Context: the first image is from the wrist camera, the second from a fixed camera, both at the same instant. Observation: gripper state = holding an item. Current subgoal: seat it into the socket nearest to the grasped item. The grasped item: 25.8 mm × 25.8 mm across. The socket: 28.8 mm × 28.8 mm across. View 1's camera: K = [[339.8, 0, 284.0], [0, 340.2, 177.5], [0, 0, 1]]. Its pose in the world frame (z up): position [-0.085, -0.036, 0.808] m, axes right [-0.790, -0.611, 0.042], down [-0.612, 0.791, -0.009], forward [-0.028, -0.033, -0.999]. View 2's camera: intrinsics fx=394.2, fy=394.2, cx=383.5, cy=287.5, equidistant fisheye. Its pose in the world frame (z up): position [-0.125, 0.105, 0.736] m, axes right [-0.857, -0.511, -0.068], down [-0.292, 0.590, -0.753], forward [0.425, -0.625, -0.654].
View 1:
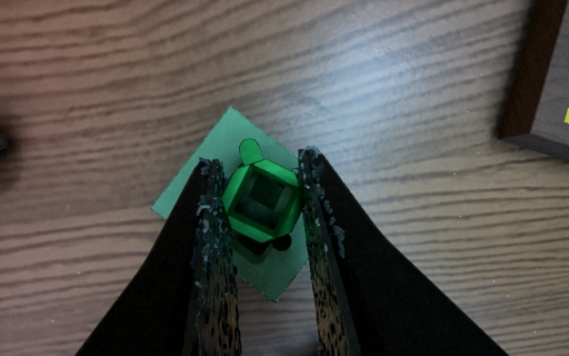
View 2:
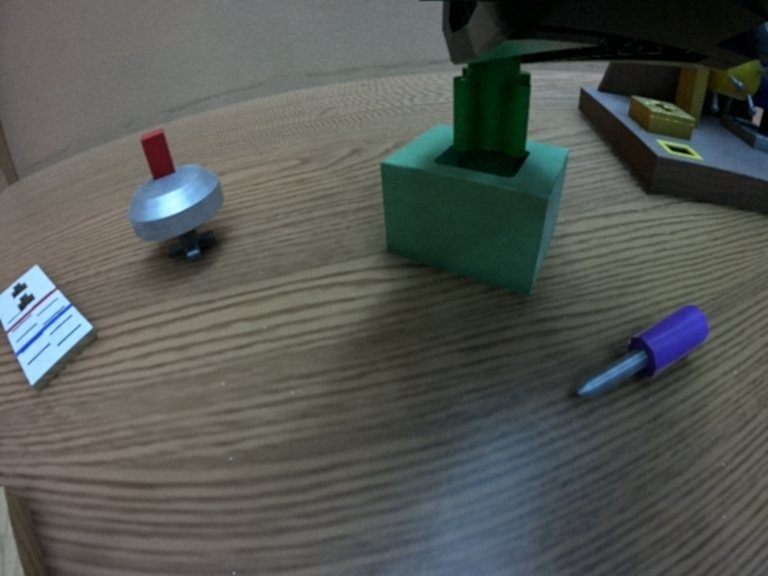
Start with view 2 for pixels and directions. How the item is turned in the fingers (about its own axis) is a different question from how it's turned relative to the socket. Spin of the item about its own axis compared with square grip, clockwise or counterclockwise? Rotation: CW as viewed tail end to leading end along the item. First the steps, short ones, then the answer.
Across its leading end, its midline runs from [457, 137] to [525, 145]
Square in the fingers, that would run from [460, 144] to [520, 138]
So it's rolled about 32° clockwise
Answer: clockwise
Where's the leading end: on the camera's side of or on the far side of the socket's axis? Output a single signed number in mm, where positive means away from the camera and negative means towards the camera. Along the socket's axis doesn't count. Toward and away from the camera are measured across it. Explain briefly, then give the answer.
Leading end at [491, 141], socket at [484, 155]
Gap along the axis ≈ 2.2 mm
Pushed straight in, it lands at [491, 146]
Its miss has a component of 9.6 px away from the camera
Scale that way ≈ 0.96 px/mm
Offset = 9.6 / 0.96 = 10.0 mm
Answer: 10.0
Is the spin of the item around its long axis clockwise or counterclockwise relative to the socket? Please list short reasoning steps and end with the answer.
Across its leading end, its midline runs from [457, 137] to [525, 145]
Matched to the socket, that would run from [459, 135] to [524, 148]
So it's rolled about 12° counterclockwise
Answer: counterclockwise
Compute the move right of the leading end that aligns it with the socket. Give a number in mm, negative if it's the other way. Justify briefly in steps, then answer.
Leading end at [491, 141], socket at [484, 155]
Gap along the axis ≈ 2.2 mm
Pushed straight in, it lands at [491, 146]
Its miss has a component of 6.6 px right
Scale that way ≈ 2.72 px/mm
Offset = 6.6 / 2.72 = 2.4 mm
Answer: -2.4
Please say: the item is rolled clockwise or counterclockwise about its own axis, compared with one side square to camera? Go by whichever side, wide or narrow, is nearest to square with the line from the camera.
clockwise
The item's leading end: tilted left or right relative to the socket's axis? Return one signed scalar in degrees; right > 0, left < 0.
0
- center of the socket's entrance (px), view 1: [251, 213]
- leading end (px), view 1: [267, 190]
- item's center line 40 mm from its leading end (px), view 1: [264, 198]
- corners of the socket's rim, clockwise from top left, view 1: [244, 158], [305, 206], [258, 268], [195, 220]
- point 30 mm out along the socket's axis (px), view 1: [245, 223]
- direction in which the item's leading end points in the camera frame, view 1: [-0.03, -0.01, 1.00]
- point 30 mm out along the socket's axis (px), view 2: [487, 73]
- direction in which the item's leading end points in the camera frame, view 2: [0.07, 0.74, 0.67]
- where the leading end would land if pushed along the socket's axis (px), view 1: [267, 190]
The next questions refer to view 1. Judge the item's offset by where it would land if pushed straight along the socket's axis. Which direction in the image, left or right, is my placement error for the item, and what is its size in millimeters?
Right, 5.9 mm
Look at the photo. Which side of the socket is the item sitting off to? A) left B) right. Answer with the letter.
B
